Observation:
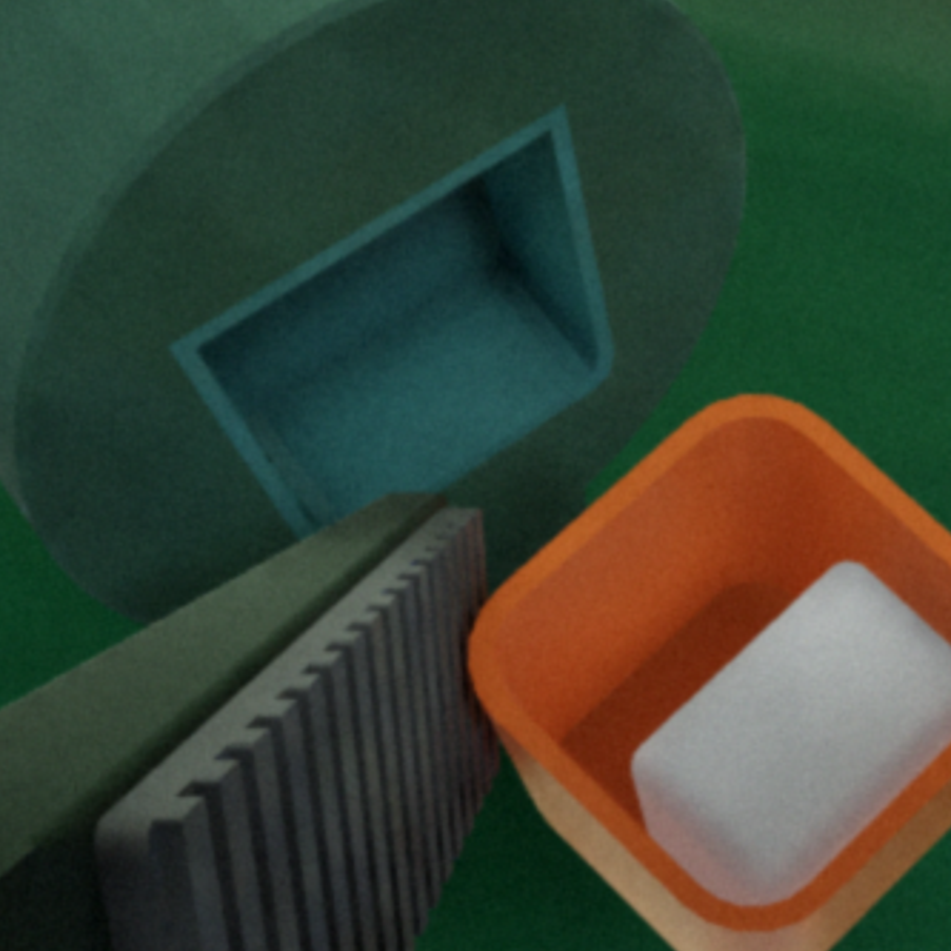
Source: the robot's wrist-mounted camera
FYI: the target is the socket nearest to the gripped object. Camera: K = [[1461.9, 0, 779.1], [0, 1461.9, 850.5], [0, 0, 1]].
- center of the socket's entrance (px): [428, 362]
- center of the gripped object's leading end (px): [615, 590]
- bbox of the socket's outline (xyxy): [195, 129, 603, 552]
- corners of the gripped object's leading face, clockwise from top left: [455, 626], [730, 382], [734, 564], [522, 759]
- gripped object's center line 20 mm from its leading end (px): [785, 753]
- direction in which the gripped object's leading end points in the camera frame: [-0.71, -0.69, 0.15]
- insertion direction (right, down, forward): [-0.61, -0.76, 0.23]
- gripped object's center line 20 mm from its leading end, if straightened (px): [760, 769]

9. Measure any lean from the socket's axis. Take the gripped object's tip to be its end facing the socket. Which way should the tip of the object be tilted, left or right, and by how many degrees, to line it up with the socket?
Right, 7 degrees

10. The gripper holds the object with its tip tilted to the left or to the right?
The tip is tilted to the left.

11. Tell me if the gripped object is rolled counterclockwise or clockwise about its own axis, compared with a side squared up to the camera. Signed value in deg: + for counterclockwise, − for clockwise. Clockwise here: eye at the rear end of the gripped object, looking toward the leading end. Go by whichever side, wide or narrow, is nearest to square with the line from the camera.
-14

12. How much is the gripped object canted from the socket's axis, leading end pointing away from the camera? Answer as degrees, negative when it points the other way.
-5

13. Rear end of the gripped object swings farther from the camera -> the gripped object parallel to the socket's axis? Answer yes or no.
no

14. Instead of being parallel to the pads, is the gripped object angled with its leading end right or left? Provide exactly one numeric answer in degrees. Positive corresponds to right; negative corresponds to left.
-45

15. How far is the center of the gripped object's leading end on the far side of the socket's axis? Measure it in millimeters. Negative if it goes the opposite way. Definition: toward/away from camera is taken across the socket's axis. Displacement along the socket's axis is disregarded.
-3.3

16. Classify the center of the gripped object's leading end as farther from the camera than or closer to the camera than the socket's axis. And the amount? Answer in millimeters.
3.3 mm closer
